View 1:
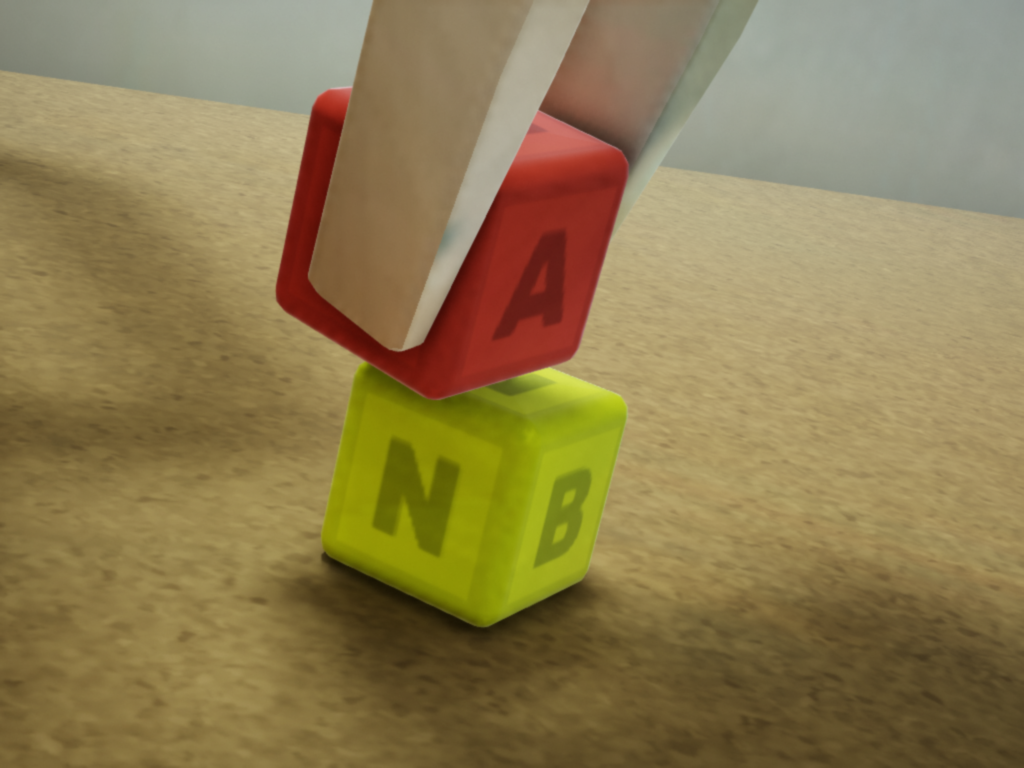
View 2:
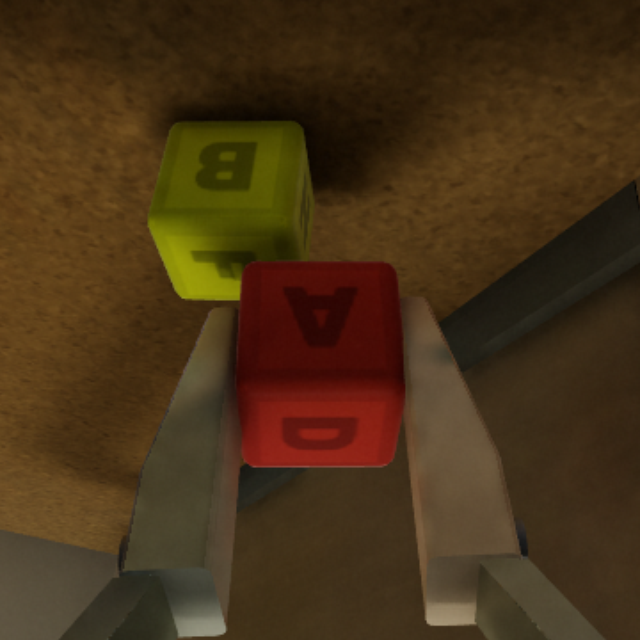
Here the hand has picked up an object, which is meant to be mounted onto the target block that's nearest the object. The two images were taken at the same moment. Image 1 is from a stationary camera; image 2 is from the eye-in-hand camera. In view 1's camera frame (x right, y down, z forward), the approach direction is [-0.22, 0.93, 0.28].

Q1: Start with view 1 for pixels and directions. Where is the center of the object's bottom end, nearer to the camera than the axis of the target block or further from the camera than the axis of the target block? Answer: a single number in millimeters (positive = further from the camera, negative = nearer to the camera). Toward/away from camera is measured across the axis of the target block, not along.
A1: -18.8
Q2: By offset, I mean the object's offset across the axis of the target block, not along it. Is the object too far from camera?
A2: No
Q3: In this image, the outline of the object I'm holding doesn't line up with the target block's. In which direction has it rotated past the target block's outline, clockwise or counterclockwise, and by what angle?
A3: Clockwise, 7°.
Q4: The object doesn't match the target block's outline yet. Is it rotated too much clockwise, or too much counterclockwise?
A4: It's rotated too much clockwise.
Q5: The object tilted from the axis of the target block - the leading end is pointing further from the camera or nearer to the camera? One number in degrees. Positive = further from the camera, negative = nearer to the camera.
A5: +8
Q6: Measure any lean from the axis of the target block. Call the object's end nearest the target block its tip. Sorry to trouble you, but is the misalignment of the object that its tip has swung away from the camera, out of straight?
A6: Yes
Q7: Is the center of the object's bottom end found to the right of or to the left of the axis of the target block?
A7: Left
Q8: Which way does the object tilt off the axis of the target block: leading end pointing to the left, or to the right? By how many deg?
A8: Left, 2°
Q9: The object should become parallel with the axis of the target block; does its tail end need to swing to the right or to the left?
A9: Left
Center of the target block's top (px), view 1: [498, 375]
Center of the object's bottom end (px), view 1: [424, 337]
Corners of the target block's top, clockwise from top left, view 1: [359, 355], [468, 331], [631, 394], [532, 426]
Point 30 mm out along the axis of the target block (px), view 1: [540, 193]
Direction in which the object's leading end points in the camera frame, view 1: [-0.24, 0.88, 0.41]
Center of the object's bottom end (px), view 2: [317, 302]
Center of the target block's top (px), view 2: [228, 267]
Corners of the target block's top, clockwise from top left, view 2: [146, 226], [285, 227], [301, 304], [178, 302]
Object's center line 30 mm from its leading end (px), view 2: [320, 415]
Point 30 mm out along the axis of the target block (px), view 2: [208, 378]
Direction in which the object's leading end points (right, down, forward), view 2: [-0.02, -0.75, 0.66]
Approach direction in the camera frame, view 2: [0.08, -0.81, 0.58]
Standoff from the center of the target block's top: 8.7 mm
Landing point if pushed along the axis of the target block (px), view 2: [320, 272]
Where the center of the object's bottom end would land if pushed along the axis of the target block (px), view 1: [412, 392]
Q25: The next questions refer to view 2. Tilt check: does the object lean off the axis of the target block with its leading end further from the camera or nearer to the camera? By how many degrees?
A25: Further, 6°
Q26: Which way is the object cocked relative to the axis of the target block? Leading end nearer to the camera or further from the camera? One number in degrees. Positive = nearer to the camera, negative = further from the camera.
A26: -6
